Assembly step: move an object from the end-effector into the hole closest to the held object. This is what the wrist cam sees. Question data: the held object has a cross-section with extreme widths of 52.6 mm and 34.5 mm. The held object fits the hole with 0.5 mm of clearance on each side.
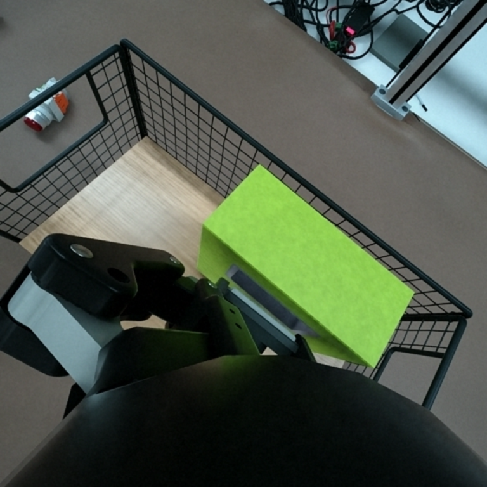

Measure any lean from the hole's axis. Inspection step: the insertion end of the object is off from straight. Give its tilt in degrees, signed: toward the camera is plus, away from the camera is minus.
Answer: 12°

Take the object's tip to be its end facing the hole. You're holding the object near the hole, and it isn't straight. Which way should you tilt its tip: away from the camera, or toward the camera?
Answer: away
